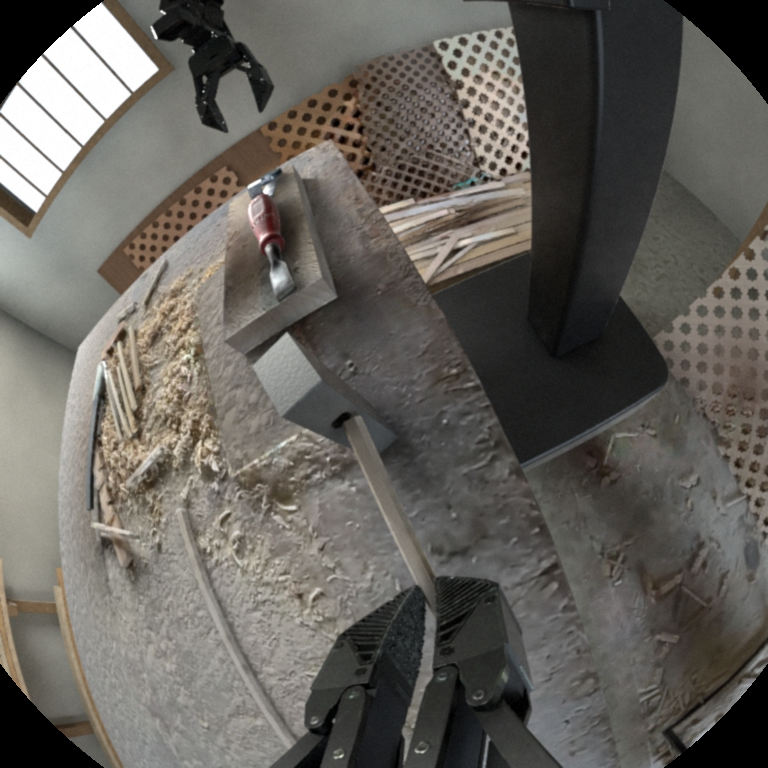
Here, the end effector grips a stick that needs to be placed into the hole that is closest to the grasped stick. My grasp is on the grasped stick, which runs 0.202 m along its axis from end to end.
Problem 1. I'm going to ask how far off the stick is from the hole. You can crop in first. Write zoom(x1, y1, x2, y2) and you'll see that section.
zoom(300, 400, 400, 500)
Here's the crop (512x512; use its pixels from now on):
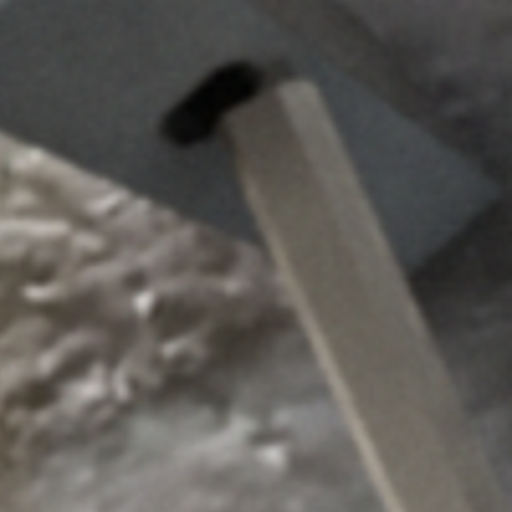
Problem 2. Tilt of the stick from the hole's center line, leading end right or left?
right
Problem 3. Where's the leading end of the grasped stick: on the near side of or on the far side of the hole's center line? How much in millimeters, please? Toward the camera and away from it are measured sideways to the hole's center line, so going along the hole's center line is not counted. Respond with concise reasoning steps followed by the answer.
Leading end at [265, 105], hole at [212, 104]
Gap along the axis ≈ 2.7 mm
Pushed straight in, it lands at [251, 87]
Its miss has a component of 9.5 px to the far side
Scale that way ≈ 4.61 px/mm
Offset = 9.5 / 4.61 = 2.1 mm
=> far side, 2.1 mm
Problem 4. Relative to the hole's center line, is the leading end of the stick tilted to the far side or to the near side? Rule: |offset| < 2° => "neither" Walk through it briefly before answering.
If it were straight, the stick would be seen about 62° from end-on
It's seen about 75° from end-on
Its tail end leans 75 - 62 = 13° to the far side, so its leading end points to the near side
=> near side
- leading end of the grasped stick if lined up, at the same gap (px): [225, 122]
